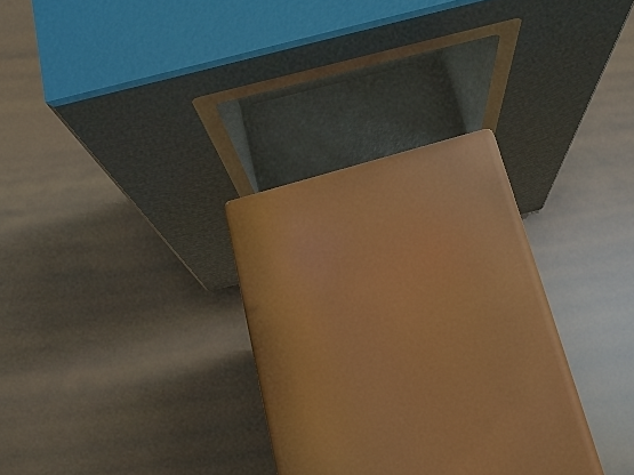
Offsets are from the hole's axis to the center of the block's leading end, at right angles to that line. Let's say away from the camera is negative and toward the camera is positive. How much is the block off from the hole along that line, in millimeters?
-2.6 mm
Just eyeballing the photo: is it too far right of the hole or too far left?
It's too far left.
